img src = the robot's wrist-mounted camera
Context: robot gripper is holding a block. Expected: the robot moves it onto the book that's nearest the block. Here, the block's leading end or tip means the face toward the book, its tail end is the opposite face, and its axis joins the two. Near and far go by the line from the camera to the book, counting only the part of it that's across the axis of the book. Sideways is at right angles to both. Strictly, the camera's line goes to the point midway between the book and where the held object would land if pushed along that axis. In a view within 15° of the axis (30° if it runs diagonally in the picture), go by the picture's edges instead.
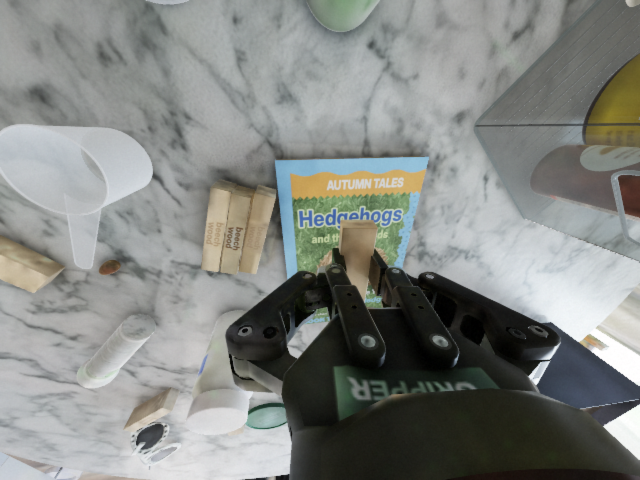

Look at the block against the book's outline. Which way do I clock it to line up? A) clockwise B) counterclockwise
B
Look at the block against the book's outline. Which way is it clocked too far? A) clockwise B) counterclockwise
A
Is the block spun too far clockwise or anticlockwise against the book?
clockwise
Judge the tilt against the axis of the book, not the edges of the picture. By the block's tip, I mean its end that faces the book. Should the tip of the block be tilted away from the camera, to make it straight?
No
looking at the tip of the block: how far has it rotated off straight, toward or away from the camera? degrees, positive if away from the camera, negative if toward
+4°
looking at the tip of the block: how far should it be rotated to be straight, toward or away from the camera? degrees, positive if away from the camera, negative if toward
-4°
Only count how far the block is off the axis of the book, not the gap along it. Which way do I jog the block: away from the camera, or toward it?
away
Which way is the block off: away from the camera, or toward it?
toward
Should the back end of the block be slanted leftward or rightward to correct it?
It should be slanted rightward.
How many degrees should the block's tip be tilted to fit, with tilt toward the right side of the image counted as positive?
-7°
